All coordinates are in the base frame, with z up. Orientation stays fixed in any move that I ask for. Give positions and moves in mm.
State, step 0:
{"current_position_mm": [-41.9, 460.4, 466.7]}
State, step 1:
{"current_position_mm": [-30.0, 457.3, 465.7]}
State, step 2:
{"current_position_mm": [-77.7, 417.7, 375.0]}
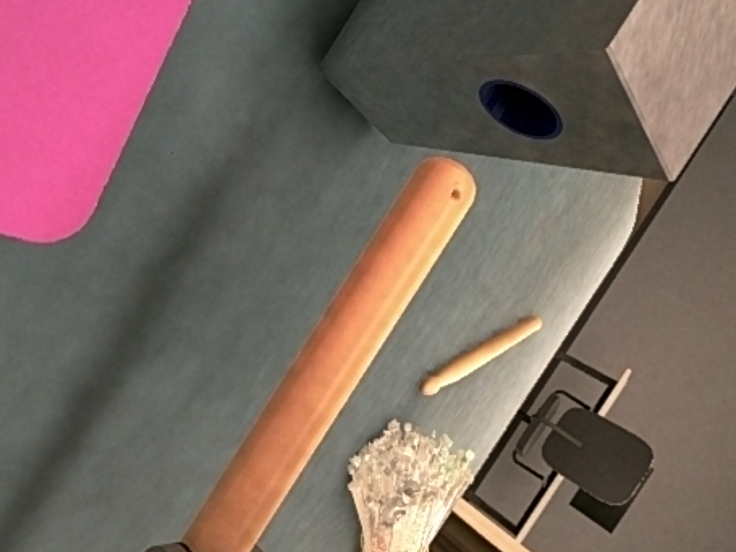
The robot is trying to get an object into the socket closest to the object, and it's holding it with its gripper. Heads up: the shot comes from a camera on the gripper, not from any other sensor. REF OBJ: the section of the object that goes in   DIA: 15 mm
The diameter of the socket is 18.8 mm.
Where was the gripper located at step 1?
[-30.0, 457.3, 465.7]
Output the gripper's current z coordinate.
375.0
